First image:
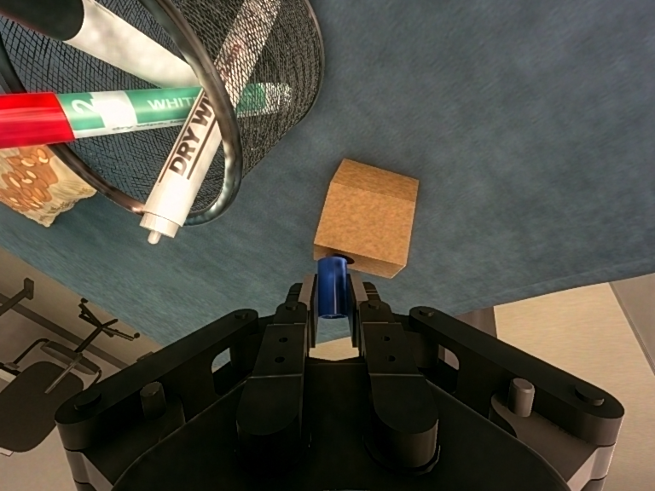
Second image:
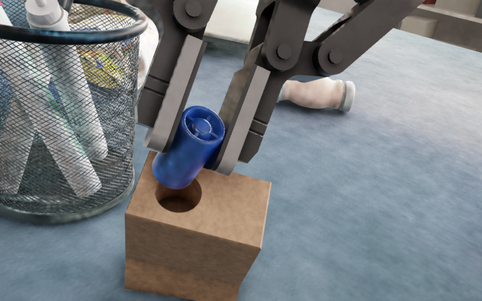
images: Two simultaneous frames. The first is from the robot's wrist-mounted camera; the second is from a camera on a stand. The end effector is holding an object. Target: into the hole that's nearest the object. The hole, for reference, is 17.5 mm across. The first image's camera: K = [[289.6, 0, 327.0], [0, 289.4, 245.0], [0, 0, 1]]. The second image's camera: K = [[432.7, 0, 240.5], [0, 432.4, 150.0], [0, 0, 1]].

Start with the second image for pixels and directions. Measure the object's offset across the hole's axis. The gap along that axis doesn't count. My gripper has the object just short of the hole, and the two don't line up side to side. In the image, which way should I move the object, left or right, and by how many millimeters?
Right, 3.3 mm
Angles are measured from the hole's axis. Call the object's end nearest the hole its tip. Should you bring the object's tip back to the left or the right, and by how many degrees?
The right, 15°
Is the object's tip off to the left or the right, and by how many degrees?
The left, 15°
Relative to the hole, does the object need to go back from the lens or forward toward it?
Forward toward the lens, 6.2 mm.
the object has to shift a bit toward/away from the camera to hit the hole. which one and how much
toward, 6.2 mm
